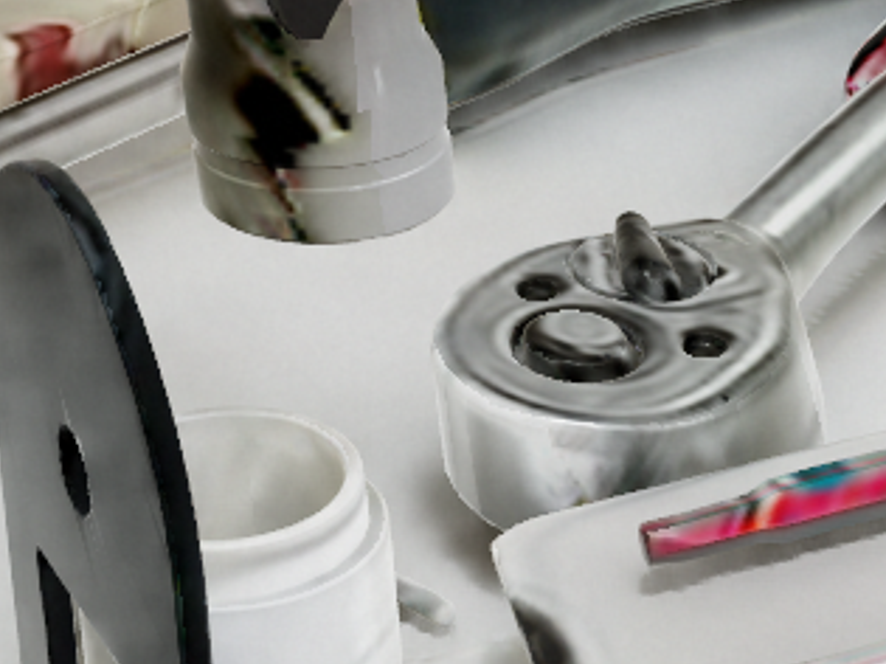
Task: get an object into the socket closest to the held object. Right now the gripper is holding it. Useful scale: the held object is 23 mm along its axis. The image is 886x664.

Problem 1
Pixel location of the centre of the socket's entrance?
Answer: (222, 475)
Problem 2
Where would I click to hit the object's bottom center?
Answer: (327, 196)
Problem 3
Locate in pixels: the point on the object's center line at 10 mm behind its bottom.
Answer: (319, 85)
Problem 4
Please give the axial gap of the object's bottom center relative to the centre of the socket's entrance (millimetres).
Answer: 29.1
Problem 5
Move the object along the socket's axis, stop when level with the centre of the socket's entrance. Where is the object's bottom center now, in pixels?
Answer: (345, 509)
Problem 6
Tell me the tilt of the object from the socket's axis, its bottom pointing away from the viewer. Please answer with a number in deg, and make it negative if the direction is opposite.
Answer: 0
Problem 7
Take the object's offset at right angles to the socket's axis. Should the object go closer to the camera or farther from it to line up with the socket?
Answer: Farther
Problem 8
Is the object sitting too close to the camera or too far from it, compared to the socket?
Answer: Too close
